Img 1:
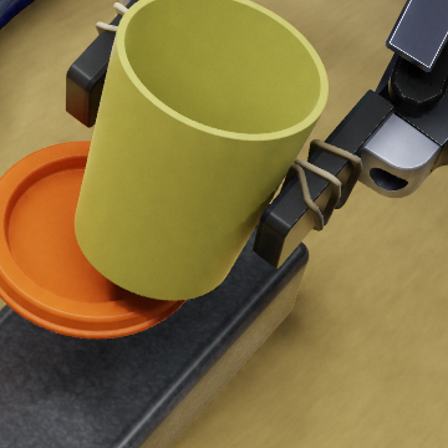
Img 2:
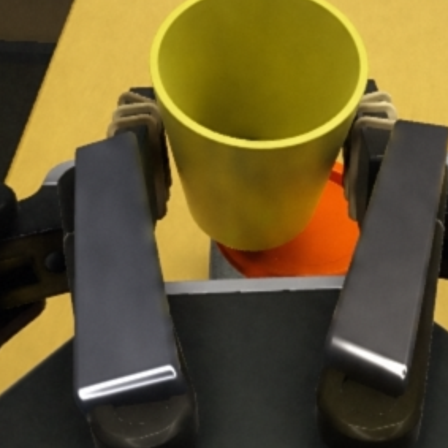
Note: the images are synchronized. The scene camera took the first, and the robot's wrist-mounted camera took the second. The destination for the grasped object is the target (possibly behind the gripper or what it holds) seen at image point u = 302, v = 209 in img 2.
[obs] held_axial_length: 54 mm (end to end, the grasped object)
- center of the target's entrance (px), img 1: (92, 226)
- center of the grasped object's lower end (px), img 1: (153, 240)
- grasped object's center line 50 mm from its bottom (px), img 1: (218, 75)
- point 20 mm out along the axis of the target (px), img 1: (101, 175)
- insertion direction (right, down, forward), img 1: [-0.11, 0.57, 0.82]
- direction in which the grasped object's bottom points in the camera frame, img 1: [-0.26, 0.68, 0.68]
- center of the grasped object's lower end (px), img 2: (252, 193)
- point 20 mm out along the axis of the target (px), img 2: (309, 158)
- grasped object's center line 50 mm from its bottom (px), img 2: (258, 70)
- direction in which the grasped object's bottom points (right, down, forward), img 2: [-0.04, 0.49, 0.87]
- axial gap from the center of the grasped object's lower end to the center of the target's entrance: 7.8 mm
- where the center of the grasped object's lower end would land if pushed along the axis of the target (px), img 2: (250, 212)
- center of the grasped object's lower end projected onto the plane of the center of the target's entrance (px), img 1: (148, 259)

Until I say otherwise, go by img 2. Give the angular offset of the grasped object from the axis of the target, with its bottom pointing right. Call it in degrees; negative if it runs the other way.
-1

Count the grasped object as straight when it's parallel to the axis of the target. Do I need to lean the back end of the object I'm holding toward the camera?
No.

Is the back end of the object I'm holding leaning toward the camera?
Yes.

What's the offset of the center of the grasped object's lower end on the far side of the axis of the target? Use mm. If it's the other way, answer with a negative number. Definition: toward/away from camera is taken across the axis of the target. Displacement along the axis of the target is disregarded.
-3.1

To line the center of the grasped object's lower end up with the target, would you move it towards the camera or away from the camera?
away

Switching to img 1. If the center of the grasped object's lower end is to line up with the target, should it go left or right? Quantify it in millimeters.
left, 13.7 mm

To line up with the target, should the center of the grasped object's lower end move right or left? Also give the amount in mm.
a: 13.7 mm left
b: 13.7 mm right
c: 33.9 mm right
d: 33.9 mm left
a
